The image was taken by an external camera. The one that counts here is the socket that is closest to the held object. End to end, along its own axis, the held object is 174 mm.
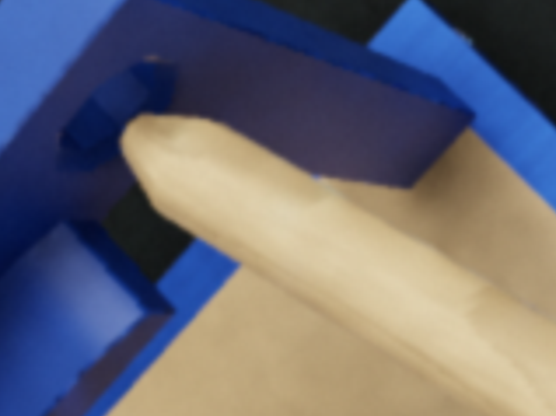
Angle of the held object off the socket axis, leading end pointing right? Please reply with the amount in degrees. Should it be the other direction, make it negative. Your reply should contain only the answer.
-13
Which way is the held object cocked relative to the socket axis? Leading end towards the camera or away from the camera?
Away
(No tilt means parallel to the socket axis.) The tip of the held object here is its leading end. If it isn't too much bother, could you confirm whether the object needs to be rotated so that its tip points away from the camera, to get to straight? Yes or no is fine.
No
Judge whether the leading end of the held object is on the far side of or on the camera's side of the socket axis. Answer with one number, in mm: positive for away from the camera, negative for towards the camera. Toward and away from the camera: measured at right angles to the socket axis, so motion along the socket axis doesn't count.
0.3
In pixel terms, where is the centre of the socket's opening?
[116, 115]
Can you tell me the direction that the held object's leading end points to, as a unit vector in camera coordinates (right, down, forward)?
[-0.79, -0.48, 0.39]
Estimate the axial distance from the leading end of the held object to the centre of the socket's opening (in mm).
2.0 mm
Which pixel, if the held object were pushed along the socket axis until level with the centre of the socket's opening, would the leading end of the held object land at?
[118, 116]
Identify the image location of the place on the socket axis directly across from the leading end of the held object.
[132, 132]
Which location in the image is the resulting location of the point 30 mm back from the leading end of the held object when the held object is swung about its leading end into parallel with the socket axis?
[392, 408]
